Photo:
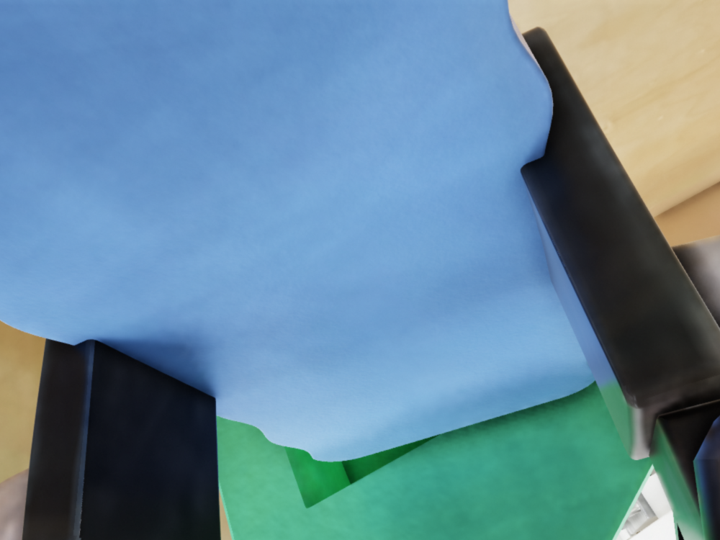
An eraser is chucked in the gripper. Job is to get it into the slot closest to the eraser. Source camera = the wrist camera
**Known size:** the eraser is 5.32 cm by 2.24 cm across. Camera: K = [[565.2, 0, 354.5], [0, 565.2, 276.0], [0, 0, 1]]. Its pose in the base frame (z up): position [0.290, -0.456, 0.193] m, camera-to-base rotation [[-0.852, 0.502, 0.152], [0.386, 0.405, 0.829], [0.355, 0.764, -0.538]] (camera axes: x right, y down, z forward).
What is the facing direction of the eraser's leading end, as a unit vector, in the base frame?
[0.01, 1.00, 0.07]

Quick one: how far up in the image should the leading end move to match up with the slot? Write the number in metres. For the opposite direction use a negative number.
-0.001

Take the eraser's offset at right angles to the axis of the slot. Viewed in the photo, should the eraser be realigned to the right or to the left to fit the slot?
Left

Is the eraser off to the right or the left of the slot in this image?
The right

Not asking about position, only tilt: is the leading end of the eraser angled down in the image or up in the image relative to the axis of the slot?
Down

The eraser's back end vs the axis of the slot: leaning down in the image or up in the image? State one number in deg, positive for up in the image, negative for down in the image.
3.8

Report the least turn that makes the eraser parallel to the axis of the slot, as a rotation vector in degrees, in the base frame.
[-4, 0, 1]

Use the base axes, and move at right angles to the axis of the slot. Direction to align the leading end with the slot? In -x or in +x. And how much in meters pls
+x, 0.010 m

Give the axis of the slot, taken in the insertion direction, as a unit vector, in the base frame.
[0.00, 1.00, 0.00]

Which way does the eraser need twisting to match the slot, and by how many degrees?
Counterclockwise, 12.4°

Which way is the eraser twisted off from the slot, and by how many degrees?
Clockwise, 12.4°

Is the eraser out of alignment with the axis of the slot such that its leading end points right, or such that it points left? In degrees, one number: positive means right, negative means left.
1.0

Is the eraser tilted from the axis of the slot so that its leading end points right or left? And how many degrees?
Right, 1.0 deg

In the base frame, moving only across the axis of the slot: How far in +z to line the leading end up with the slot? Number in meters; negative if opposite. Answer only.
-0.003

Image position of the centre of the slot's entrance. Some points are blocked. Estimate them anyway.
(397, 391)

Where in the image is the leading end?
(442, 374)

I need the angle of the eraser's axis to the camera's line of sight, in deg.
24.5 deg

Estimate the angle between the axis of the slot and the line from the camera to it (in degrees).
23.2 deg

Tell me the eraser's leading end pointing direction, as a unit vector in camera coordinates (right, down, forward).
[0.40, 0.46, 0.79]

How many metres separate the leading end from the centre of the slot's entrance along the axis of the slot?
0.003 m

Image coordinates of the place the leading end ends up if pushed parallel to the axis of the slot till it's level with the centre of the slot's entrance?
(447, 378)

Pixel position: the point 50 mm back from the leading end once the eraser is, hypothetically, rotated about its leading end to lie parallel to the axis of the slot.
(335, 265)
